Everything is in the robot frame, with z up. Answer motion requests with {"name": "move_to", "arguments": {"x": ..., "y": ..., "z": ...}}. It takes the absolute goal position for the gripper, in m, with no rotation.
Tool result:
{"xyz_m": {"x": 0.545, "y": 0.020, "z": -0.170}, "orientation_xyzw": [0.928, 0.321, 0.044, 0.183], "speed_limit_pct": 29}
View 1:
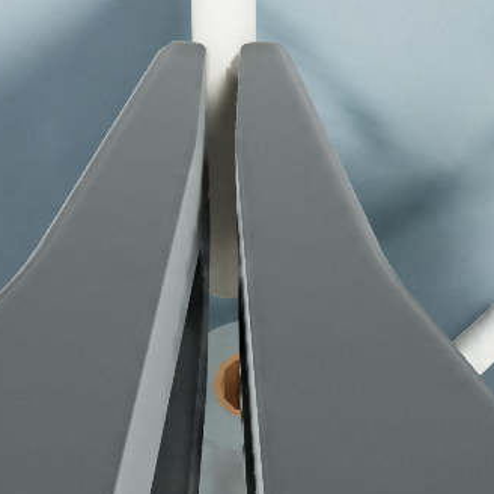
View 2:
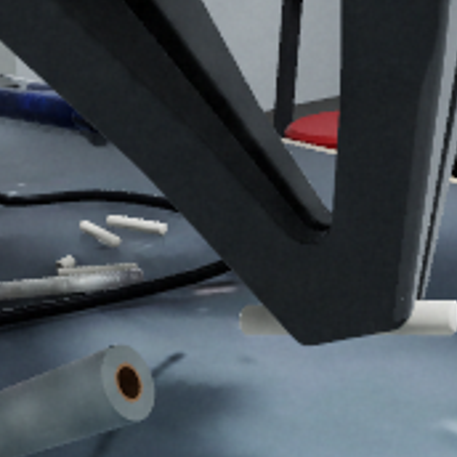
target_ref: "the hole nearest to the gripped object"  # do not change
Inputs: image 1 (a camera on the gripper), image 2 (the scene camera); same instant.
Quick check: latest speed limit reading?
29%
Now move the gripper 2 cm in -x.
{"name": "move_to", "arguments": {"x": 0.525, "y": 0.020, "z": -0.170}}
